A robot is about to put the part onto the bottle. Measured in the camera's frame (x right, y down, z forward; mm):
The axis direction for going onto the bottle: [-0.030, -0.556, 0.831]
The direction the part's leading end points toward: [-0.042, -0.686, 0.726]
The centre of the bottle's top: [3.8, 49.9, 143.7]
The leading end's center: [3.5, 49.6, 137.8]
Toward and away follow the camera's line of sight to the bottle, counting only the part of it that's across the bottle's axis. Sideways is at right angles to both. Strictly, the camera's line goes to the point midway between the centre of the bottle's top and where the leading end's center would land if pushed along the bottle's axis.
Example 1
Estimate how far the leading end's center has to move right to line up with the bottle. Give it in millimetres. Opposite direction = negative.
0.2

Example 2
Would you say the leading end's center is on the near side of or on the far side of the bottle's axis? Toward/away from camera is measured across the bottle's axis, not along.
near side

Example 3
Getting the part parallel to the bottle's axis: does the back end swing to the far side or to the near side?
near side
